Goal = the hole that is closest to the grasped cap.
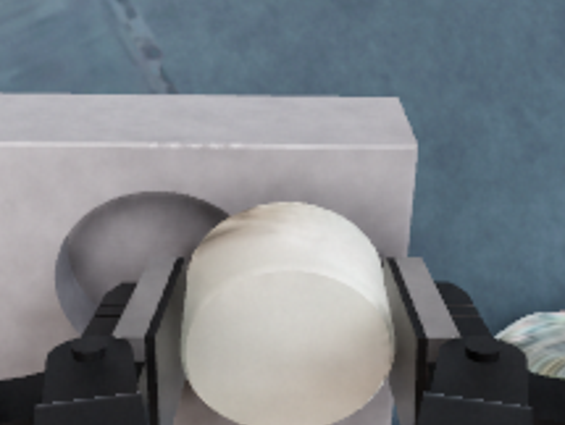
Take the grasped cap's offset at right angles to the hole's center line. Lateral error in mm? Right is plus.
24 mm
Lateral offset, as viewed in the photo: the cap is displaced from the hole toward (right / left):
Right
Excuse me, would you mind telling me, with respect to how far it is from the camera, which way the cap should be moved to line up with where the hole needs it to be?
Farther from the camera
